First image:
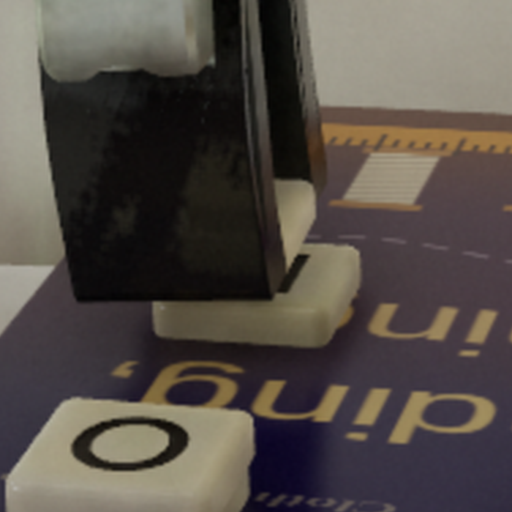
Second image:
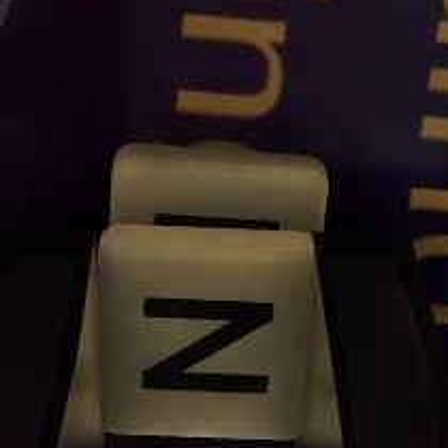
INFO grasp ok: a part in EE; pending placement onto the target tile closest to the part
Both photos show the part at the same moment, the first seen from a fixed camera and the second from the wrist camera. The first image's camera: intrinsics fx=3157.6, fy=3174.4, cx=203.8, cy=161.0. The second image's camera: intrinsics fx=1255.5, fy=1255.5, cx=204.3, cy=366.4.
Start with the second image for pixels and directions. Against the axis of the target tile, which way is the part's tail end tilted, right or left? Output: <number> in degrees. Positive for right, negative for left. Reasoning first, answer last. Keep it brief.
Leading end at [206, 325]
10 mm back along its center line: [206, 378]
If it were straight, that would be at [206, 377]
The difference has a component of 0.2 px left
At about 11.99 px/mm, that's 0.2 / 11.99 = 0.0 mm
Its tail end leans asin(0.0 / 10) = 0° that way
Answer: 0
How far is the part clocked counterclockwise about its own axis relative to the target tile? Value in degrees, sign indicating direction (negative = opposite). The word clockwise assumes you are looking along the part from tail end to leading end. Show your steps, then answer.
Across its leading end, its midline runs from [100, 321] to [312, 329]
Matched to the target tile, that would run from [100, 318] to [312, 332]
So it's rolled about 2° counterclockwise
Answer: 2
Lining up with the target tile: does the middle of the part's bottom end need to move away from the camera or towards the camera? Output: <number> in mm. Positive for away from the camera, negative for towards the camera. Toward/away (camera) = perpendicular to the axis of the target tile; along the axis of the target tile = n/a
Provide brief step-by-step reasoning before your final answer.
The second image: leading end at [206, 325], target tile at [213, 265]
The first image: leading end at [214, 244], target tile at [257, 271]
Let g be the gap along the axis, d the offset away from the second image's camera, and s the offset to the right in the second image
s ≈ -0.7 mm
In the second image it looks 5.4 mm out along the axis: 0.39 g + 0.92 d + 0.01 s = 5.4
In the first image it looks 3.1 mm out along the axis: 0.93 g + 0.07 d - 0.37 s = 3.1
Solving: g = 2.7 mm, d = 4.7 mm
Answer: -4.7
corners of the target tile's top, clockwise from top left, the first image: [194, 233], [363, 243], [325, 311], [147, 300]
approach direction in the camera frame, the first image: [0.04, 0.94, 0.34]
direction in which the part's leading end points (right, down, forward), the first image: [0.05, 0.94, 0.34]
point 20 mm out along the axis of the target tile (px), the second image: [214, 367]
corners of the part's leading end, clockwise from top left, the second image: [100, 221], [321, 230], [304, 421], [99, 413]
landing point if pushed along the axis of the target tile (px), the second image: [206, 312]
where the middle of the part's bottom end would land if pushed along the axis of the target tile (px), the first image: [215, 267]
